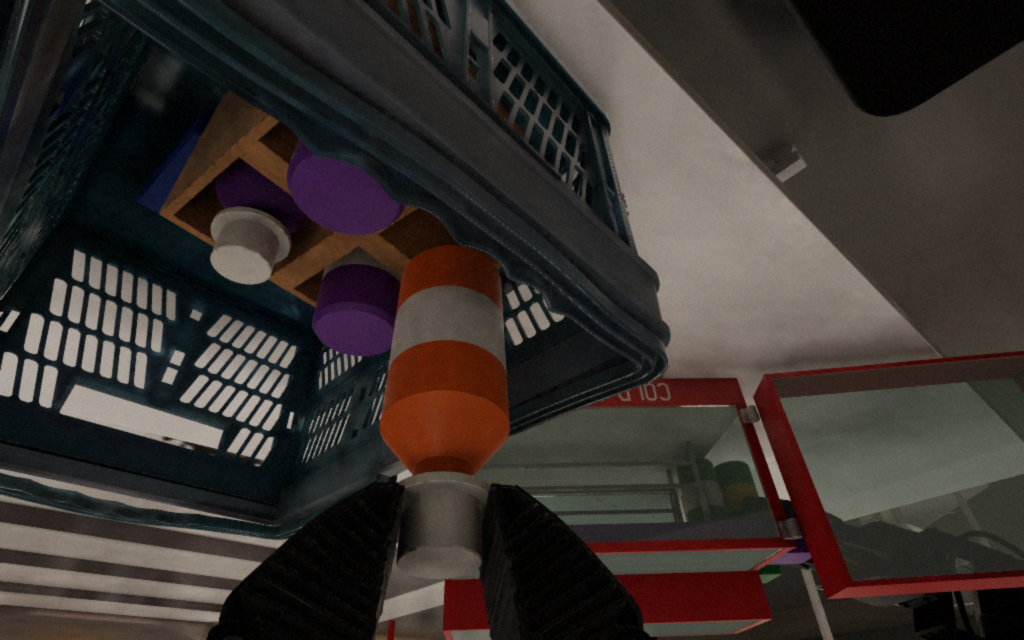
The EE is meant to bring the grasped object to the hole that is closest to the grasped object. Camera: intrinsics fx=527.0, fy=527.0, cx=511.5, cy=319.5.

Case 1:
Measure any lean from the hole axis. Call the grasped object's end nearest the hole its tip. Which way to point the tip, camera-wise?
Toward the camera.

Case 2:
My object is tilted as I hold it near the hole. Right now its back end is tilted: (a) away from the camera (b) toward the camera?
b

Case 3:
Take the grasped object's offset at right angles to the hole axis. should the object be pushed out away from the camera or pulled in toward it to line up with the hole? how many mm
pushed out away from the camera, 3.4 mm

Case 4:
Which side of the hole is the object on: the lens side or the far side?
the lens side

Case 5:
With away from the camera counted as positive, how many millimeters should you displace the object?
3.4 mm
